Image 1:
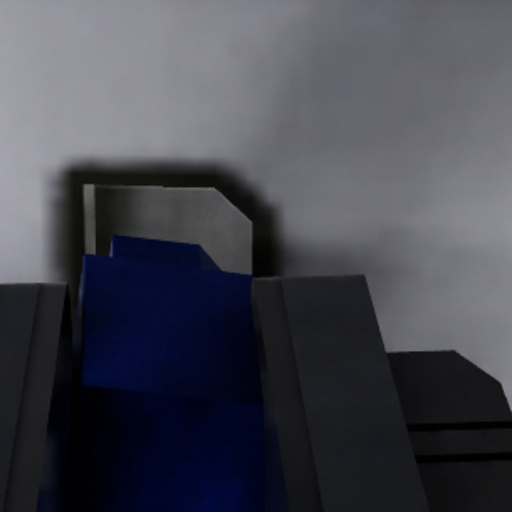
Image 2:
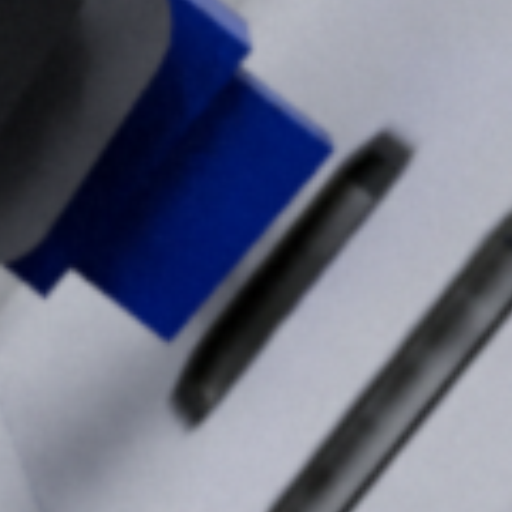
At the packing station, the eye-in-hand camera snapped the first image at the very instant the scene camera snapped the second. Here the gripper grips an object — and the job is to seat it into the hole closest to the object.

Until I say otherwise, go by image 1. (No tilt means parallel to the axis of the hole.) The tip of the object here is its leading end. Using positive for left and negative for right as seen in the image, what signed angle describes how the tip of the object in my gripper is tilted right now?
4°
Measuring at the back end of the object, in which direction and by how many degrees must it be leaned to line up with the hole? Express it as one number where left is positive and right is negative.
+4°
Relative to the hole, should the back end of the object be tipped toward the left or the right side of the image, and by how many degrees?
Toward the left side, 4 degrees
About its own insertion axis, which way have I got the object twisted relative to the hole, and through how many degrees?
Clockwise, through 8 degrees.
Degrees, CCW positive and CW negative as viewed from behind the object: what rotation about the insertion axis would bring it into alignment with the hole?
8°
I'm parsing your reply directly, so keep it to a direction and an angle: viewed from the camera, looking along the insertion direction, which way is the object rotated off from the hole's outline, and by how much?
clockwise 8°
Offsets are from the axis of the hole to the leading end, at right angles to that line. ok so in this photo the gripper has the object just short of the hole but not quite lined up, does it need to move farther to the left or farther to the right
farther to the right
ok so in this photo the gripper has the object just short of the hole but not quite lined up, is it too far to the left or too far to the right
too far to the left
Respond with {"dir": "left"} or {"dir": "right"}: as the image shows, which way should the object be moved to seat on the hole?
{"dir": "right"}
